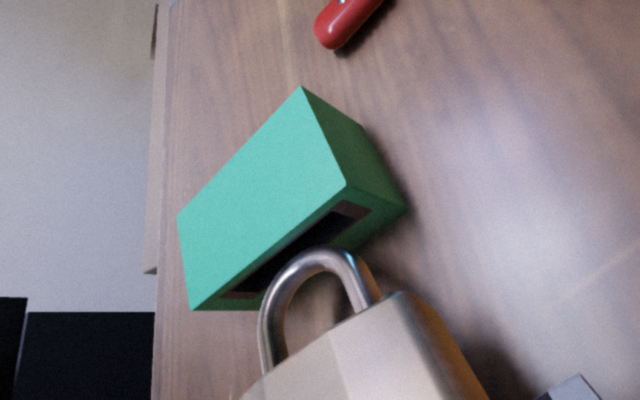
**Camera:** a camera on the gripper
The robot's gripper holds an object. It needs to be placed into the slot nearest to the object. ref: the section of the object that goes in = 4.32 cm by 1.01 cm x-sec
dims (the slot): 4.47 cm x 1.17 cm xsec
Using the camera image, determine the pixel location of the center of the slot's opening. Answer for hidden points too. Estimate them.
x=290, y=257
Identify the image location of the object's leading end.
x=297, y=258
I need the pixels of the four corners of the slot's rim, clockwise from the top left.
x=230, y=291, x=331, y=210, x=357, y=219, x=258, y=292
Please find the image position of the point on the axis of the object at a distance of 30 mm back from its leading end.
x=325, y=354
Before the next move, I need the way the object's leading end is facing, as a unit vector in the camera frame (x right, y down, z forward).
[-0.26, -0.61, 0.75]
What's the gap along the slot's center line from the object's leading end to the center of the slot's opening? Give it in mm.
2.2 mm
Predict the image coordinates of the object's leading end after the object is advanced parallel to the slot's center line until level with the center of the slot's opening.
x=295, y=252
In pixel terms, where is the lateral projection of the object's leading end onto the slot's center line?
x=292, y=263
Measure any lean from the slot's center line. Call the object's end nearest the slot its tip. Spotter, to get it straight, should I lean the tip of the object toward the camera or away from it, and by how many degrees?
Toward the camera, 17.2°
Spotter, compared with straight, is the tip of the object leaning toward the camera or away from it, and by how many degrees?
Away from the camera, 17.2°
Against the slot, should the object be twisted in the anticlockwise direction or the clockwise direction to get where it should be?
anticlockwise
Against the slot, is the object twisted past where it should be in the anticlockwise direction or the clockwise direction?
clockwise
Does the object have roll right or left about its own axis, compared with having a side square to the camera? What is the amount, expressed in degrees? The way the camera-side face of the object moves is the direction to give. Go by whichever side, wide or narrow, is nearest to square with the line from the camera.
Left, 30.5 degrees
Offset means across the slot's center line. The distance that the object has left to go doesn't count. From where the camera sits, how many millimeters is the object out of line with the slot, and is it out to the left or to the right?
1.7 mm, to the right
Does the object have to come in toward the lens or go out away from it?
out
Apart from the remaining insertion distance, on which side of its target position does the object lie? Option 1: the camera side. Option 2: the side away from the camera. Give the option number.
1
